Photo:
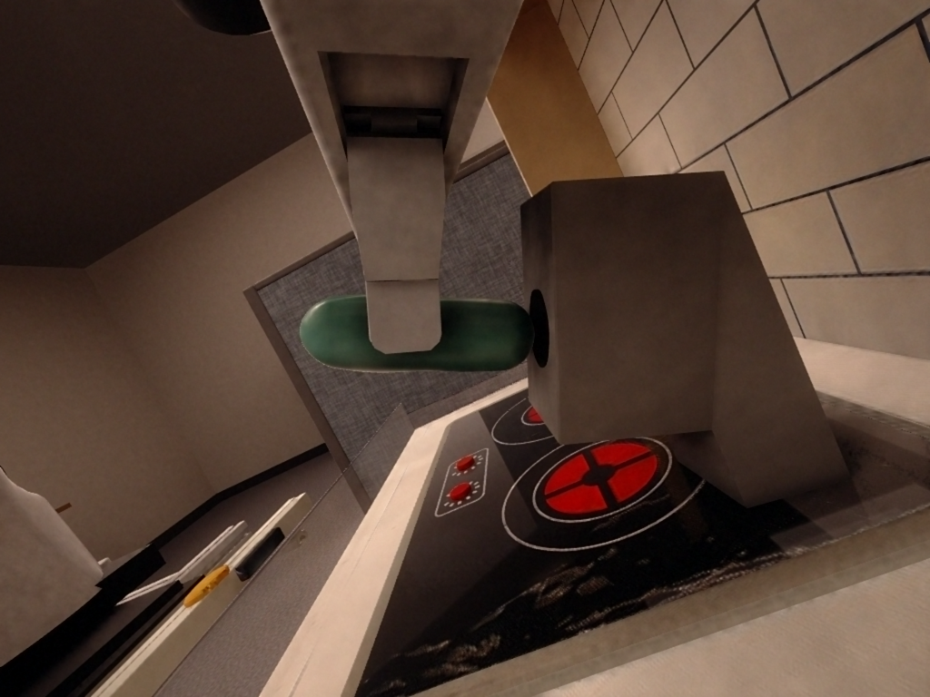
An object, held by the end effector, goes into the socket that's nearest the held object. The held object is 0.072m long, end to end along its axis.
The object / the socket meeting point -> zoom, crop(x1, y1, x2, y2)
crop(200, 140, 590, 530)
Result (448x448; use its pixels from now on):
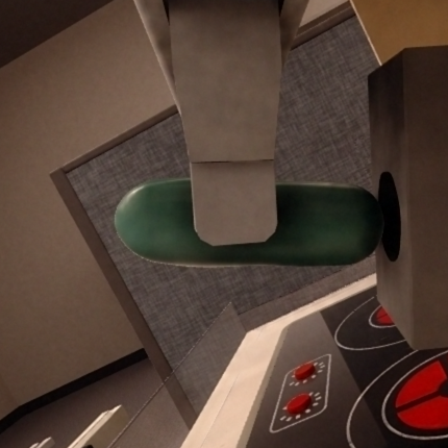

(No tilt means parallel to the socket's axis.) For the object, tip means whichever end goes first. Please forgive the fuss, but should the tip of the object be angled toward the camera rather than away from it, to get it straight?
Yes

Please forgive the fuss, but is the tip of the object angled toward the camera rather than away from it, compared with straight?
No

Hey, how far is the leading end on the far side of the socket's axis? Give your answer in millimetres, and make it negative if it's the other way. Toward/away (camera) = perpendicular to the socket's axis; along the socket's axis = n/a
4.3

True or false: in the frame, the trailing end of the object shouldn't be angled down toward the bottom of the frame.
False

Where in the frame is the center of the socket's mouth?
(388, 215)

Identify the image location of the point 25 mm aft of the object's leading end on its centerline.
(294, 223)

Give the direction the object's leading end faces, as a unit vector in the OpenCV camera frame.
[0.99, 0.01, 0.16]

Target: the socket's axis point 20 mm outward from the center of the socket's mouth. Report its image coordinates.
(316, 221)

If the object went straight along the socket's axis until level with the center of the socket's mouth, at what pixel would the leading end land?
(385, 224)

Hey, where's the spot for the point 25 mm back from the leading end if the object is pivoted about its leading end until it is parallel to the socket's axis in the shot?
(294, 231)
